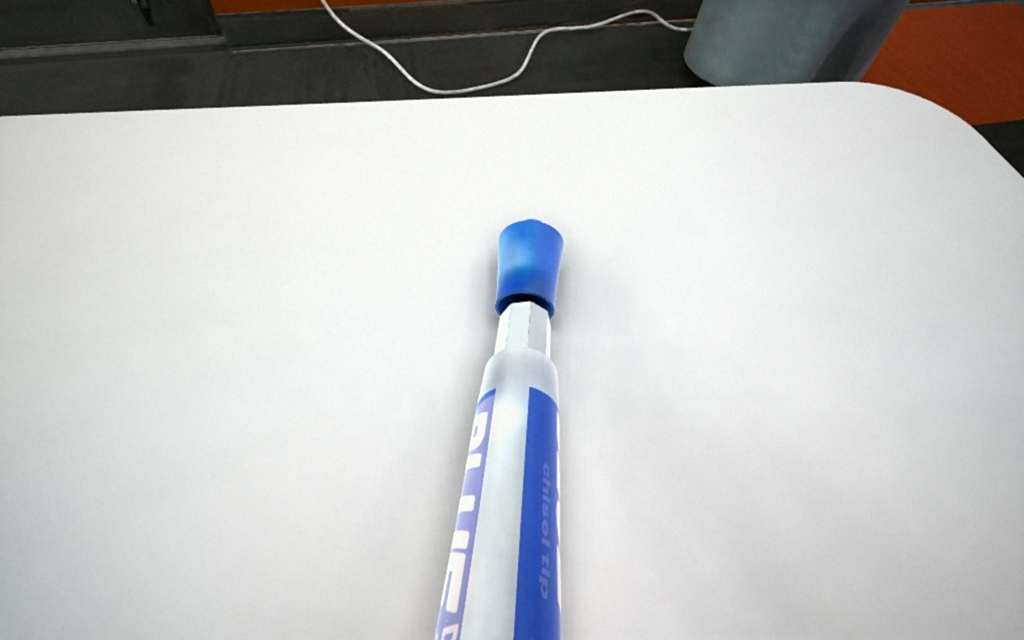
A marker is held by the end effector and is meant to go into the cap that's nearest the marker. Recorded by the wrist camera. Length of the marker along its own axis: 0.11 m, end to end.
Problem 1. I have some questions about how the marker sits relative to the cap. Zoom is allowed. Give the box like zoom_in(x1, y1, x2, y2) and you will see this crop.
zoom_in(390, 240, 630, 480)
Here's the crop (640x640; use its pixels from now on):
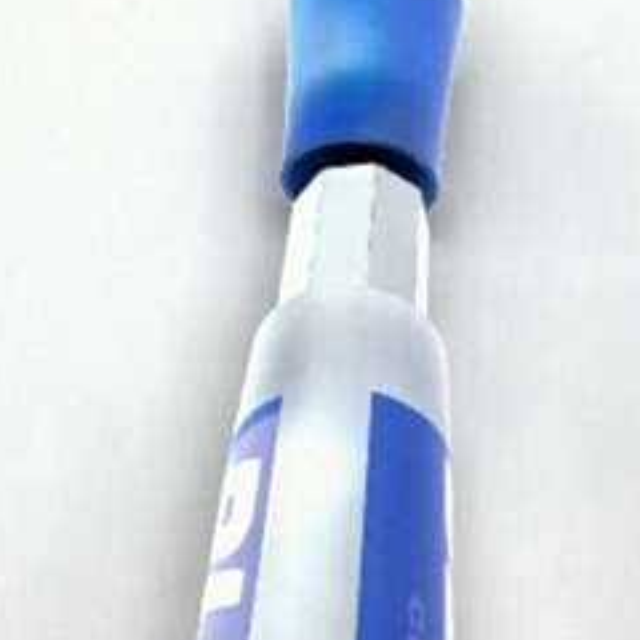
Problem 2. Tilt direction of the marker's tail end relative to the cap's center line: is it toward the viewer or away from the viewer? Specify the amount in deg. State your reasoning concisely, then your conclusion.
If it were straight, the marker would be seen about 57° from end-on
It's seen about 38° from end-on
Its tail end leans 57 - 38 = 19° toward the viewer, so its leading end points away from the viewer
Final answer: Toward, 19°
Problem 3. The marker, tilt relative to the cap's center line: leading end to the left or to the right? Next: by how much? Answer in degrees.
0°
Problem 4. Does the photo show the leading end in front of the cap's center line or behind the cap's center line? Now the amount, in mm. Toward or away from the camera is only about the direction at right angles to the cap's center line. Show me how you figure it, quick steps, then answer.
Leading end at [361, 218], cap at [359, 185]
Gap along the axis ≈ 5.7 mm
Pushed straight in, it lands at [365, 169]
Its miss has a component of 16.2 px toward the viewer
Scale that way ≈ 5.82 px/mm
Offset = 16.2 / 5.82 = 2.8 mm
Final answer: In front, 2.8 mm
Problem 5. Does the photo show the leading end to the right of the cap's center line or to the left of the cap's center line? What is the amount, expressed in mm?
Right, 0.5 mm
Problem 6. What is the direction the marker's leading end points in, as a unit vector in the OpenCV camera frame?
[0.08, -0.61, 0.79]
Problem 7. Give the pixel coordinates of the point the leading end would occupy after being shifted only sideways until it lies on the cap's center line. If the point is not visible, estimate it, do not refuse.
[354, 233]
